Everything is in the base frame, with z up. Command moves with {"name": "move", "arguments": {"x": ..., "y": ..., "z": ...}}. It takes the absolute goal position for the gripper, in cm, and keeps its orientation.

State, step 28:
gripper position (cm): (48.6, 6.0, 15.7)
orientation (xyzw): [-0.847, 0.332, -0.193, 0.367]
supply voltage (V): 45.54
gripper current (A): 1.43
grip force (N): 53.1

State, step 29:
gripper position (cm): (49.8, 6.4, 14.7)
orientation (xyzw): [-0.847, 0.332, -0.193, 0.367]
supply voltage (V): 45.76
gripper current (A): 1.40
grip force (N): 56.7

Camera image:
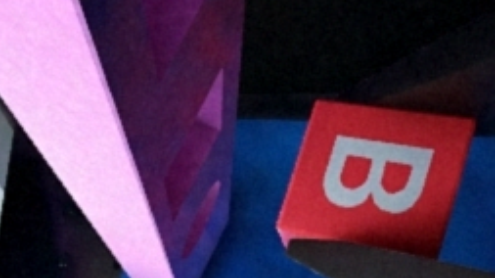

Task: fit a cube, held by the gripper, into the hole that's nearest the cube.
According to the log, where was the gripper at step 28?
(48.6, 6.0, 15.7)
